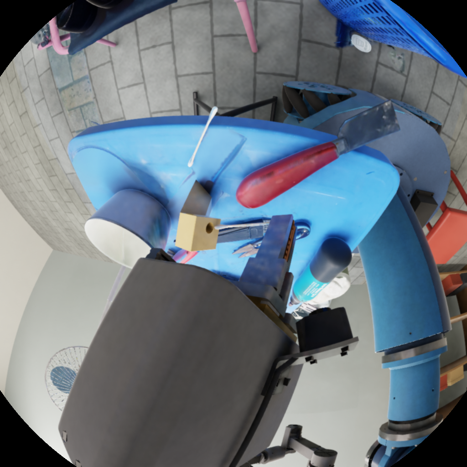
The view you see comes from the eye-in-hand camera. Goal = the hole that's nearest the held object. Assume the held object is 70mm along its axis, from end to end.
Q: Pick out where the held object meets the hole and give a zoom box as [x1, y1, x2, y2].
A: [180, 200, 280, 300]
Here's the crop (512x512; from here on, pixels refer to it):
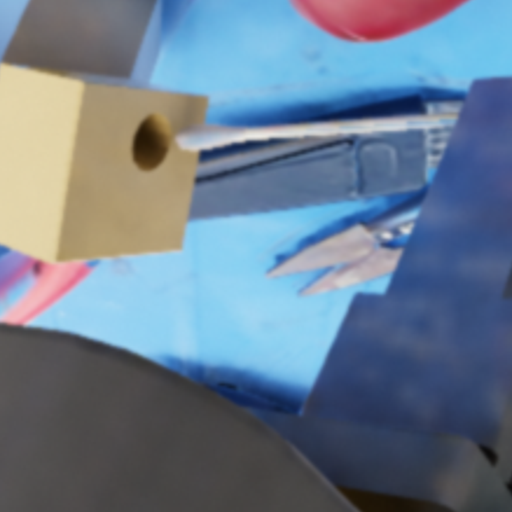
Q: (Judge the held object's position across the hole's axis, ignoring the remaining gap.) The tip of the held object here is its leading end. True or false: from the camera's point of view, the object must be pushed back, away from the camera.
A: False
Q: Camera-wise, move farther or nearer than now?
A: Nearer
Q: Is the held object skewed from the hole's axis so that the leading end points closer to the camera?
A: No
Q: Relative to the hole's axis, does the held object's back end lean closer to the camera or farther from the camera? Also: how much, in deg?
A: Closer, 4°
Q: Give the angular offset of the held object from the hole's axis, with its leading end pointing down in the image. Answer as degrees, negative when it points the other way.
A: 15
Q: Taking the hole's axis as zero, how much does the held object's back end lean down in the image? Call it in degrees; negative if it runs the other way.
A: -15
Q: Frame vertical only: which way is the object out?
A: Toward the top
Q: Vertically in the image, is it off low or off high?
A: High
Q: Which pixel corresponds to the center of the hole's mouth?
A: (152, 142)
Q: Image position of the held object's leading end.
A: (178, 138)
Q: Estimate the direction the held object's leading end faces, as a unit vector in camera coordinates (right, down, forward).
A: [-0.84, 0.04, 0.55]
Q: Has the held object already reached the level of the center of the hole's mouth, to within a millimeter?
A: Yes
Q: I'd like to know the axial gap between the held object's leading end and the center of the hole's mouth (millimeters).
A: 0 mm
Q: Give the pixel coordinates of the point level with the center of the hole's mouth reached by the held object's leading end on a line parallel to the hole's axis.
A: (177, 138)
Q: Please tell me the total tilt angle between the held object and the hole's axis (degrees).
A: 15°
